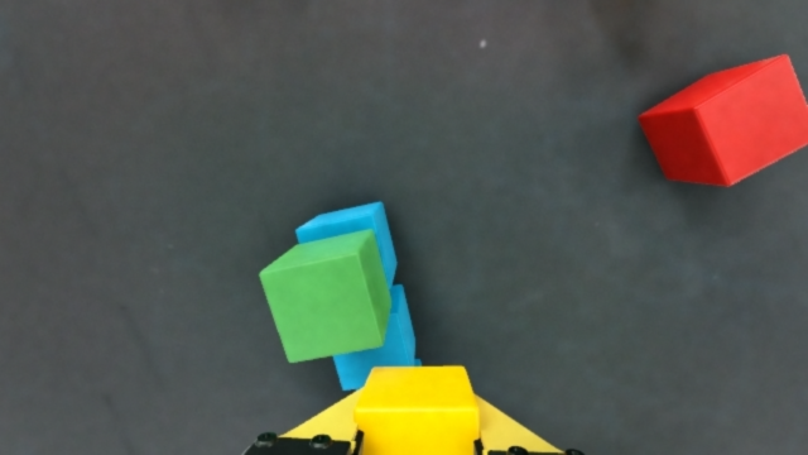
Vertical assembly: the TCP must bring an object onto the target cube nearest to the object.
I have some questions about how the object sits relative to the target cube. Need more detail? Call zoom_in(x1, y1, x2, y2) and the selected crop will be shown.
zoom_in(290, 125, 620, 455)
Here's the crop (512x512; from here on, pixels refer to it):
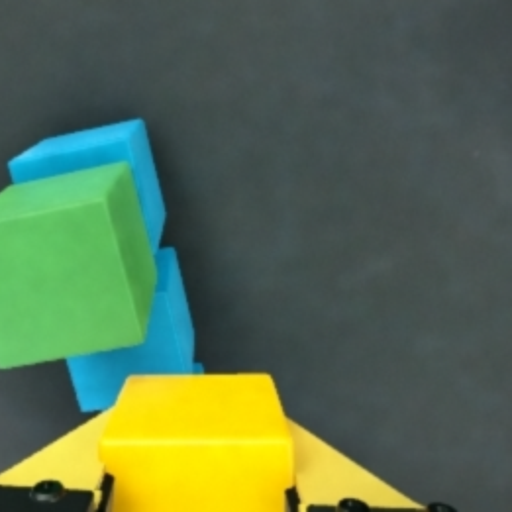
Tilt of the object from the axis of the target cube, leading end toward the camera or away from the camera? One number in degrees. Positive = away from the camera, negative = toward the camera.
16
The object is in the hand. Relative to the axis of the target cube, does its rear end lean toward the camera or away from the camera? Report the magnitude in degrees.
toward, 16°
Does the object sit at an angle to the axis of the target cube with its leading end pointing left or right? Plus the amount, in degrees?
right, 3°
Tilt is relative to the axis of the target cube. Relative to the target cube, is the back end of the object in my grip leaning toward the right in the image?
No
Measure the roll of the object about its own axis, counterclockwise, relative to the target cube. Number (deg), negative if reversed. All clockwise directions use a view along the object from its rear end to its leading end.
-10
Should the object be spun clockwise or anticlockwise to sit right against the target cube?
anticlockwise
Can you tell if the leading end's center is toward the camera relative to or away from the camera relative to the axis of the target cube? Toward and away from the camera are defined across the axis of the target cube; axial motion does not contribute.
away
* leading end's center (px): [200, 447]
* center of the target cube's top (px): [122, 354]
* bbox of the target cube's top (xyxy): [50, 290, 193, 414]
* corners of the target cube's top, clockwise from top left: [50, 311], [167, 290], [193, 397], [80, 414]
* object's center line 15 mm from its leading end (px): [199, 488]
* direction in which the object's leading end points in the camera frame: [0.06, 0.07, 1.00]
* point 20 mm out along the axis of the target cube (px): [108, 408]
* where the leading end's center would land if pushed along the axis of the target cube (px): [201, 371]
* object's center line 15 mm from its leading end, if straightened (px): [200, 511]
